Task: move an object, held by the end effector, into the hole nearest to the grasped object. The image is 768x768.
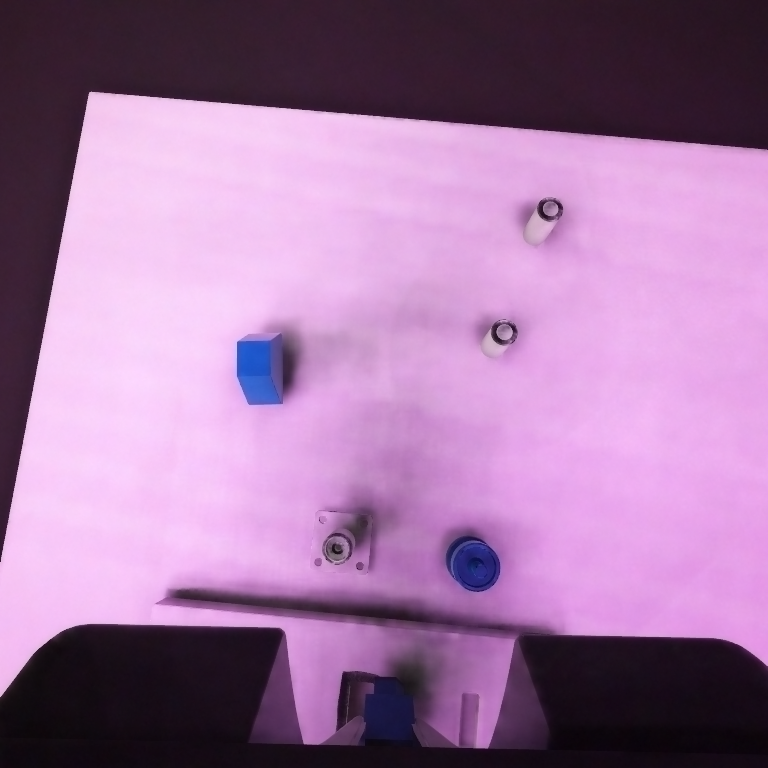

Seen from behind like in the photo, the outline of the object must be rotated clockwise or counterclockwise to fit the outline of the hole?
clockwise
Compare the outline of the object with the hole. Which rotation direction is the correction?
Clockwise
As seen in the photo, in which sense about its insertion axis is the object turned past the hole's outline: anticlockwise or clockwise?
anticlockwise
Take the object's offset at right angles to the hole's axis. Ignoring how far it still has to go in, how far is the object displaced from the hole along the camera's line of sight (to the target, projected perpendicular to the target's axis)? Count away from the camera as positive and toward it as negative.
-4.6 mm
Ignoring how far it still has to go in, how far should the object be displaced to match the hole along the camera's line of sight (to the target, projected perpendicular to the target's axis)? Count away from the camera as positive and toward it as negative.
+4.6 mm
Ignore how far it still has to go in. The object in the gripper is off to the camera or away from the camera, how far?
To the camera, 4.6 mm.
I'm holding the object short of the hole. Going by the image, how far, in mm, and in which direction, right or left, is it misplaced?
6.5 mm, right
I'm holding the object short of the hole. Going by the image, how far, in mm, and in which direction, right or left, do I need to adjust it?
6.5 mm, left
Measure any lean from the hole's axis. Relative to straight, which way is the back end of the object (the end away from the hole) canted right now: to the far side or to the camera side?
Far side
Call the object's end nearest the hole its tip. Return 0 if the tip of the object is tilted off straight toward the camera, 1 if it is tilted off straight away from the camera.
0
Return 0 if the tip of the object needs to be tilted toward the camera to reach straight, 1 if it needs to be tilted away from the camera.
1
